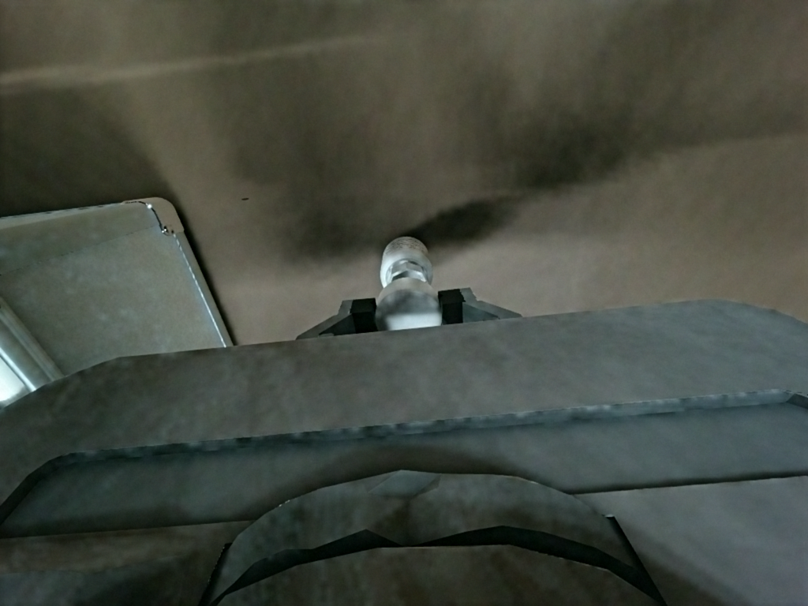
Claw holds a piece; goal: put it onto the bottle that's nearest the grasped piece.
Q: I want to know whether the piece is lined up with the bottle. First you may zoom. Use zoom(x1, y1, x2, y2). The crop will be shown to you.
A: zoom(340, 240, 490, 390)
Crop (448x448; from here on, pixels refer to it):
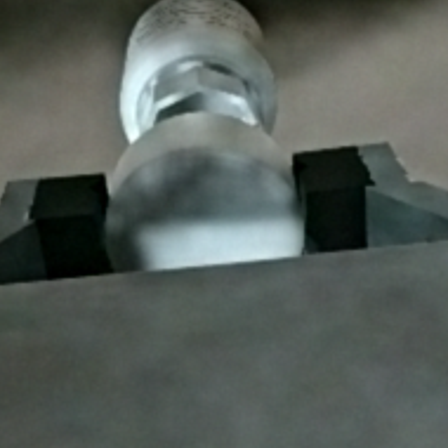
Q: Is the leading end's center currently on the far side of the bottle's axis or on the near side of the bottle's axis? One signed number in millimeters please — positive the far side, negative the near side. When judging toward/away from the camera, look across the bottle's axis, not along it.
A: -4.0
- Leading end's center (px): (203, 197)
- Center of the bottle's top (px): (200, 144)
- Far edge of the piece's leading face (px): (206, 276)
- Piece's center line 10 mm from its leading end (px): (204, 227)
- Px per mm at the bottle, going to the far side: 4.8
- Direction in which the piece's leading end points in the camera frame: [0.00, -0.44, 0.90]
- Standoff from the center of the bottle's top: 29.8 mm
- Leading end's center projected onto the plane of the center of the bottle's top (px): (200, 124)
